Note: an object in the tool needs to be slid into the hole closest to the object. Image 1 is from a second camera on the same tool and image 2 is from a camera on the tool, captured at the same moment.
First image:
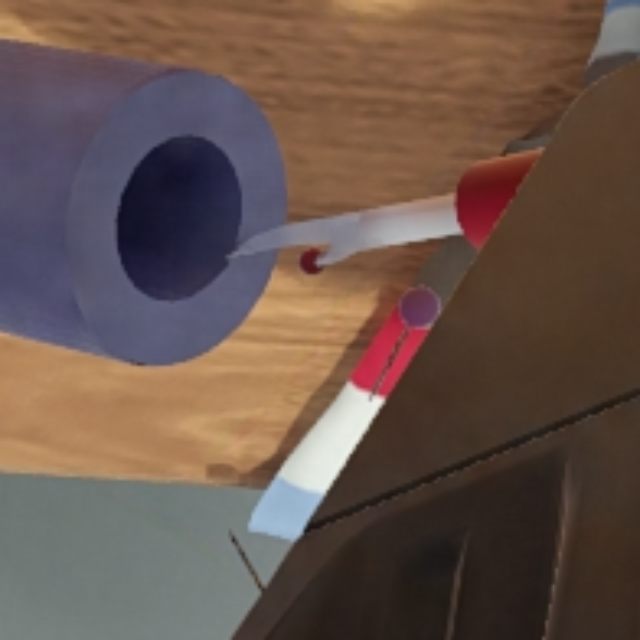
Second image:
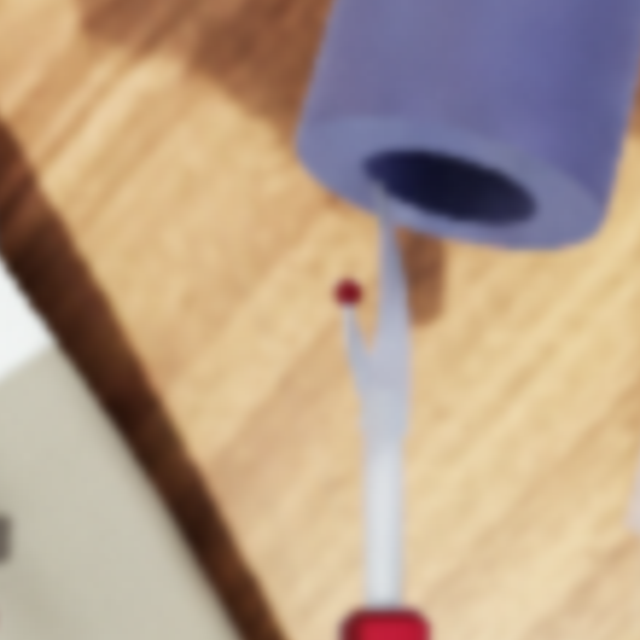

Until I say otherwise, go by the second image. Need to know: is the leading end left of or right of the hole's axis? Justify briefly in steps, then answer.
Leading end at (381, 178), hole at (448, 188)
Gap along the axis ≈ 0.7 mm
Pushed straight in, it lands at (384, 168)
Its miss has a component of 67.2 px left
Scale that way ≈ 15.4 px/mm
Offset = 67.2 / 15.4 = 4.4 mm
So: left
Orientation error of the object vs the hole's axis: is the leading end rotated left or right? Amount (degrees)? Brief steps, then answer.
Leading end at (381, 178)
20 mm back along its center line: (386, 488)
If it were straight, that would be at (300, 472)
The difference has a component of 87.2 px right
At about 15.87 px/mm, that's 87.2 / 15.87 = 5.5 mm
Its rear end leans asin(5.5 / 20) = 16° that way, so its leading end points left
So: left, 16°
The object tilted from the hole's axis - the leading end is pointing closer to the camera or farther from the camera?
closer
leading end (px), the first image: (224, 253)
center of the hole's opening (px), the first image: (181, 219)
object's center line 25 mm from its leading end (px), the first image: (452, 212)
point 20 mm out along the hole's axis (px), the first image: (400, 263)
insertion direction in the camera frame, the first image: [-0.85, -0.14, 0.50]
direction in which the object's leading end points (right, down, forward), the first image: [-0.75, 0.12, 0.65]
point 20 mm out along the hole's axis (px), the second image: (370, 481)
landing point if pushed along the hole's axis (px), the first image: (216, 252)
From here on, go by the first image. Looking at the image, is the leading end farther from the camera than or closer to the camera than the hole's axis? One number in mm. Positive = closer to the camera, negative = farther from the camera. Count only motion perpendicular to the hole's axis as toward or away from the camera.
-4.0
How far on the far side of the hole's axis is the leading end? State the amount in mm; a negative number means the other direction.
4.0
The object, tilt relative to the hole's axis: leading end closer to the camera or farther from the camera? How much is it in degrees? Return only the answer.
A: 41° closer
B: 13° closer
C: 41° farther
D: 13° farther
D
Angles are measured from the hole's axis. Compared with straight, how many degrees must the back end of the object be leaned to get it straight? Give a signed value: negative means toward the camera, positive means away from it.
+13°
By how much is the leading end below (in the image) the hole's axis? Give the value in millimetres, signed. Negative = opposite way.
1.8
